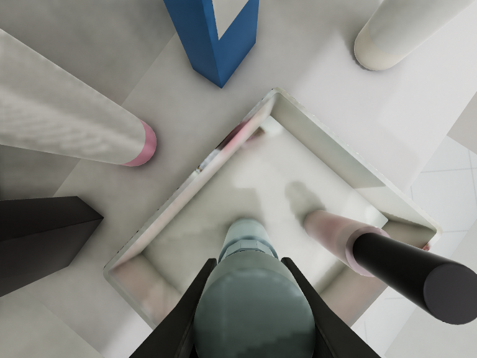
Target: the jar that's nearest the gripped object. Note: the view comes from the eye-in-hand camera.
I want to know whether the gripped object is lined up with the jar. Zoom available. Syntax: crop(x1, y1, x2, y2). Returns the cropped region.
crop(160, 158, 360, 358)
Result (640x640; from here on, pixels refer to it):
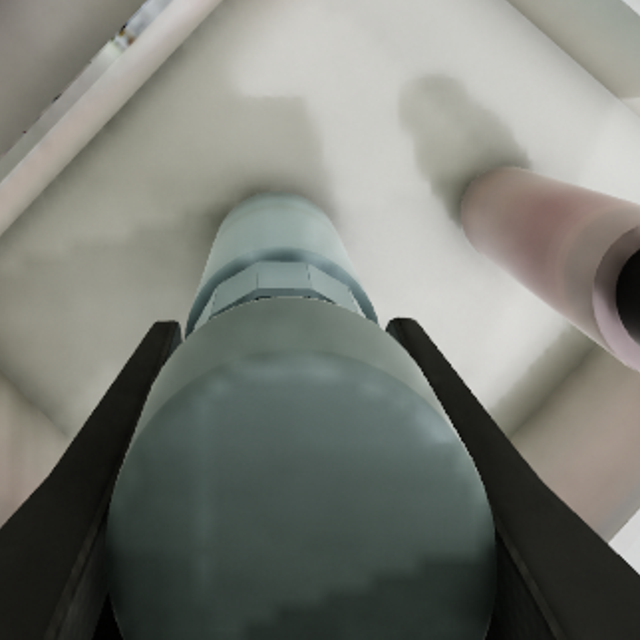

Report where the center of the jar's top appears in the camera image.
(285, 393)

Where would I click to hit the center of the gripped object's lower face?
(290, 447)

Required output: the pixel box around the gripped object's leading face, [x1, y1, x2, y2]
[140, 292, 443, 607]

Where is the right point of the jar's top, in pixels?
(391, 389)

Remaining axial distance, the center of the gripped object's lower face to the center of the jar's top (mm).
15 mm

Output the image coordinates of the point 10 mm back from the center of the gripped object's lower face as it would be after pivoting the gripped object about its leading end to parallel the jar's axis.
(295, 512)

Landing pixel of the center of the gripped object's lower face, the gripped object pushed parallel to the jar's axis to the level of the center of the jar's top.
(286, 379)

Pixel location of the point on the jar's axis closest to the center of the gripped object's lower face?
(289, 465)

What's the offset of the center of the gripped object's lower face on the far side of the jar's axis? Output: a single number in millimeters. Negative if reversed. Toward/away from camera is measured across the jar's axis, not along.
-2

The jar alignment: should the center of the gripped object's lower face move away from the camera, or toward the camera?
away

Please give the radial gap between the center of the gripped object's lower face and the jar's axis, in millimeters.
2 mm
